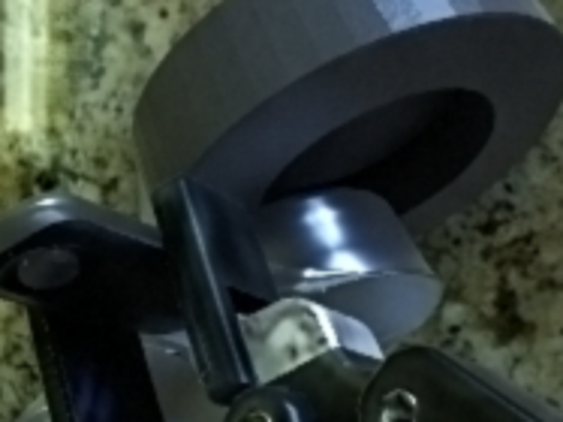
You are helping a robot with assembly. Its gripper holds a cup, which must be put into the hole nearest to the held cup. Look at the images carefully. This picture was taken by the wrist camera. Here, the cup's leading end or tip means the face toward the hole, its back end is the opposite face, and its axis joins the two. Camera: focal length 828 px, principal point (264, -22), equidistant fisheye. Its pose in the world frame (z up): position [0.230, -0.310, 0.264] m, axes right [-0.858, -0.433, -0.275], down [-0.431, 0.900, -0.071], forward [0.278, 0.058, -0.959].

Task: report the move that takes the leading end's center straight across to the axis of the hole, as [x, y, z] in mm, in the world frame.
[-14.8, -24.9, -1.9]

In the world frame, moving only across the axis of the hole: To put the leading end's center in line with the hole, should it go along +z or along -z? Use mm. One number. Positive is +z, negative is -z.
-1.9

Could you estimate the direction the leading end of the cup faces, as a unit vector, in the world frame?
[0.75, -0.40, -0.52]

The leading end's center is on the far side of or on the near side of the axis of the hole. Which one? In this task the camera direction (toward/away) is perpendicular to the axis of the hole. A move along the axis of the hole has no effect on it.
Far side

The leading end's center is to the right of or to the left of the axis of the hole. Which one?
Left

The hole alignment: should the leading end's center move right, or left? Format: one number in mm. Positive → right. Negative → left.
28.2

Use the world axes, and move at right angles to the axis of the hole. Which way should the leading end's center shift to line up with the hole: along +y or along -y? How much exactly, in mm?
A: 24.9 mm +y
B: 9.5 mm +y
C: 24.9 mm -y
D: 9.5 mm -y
C

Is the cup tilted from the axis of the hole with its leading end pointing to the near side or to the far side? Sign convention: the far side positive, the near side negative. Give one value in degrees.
3

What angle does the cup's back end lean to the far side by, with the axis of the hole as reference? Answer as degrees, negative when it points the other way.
-3

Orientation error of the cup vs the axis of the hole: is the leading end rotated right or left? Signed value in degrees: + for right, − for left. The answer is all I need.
0

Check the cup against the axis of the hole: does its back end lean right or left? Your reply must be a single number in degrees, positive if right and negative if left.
0
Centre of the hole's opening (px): (381, 173)
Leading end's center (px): (287, 249)
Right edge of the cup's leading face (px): (387, 203)
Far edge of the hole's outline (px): (394, 219)
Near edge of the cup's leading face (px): (257, 204)
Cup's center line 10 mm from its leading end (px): (301, 284)
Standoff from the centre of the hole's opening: 4.8 mm
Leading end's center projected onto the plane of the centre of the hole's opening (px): (280, 233)
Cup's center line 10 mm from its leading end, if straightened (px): (302, 284)
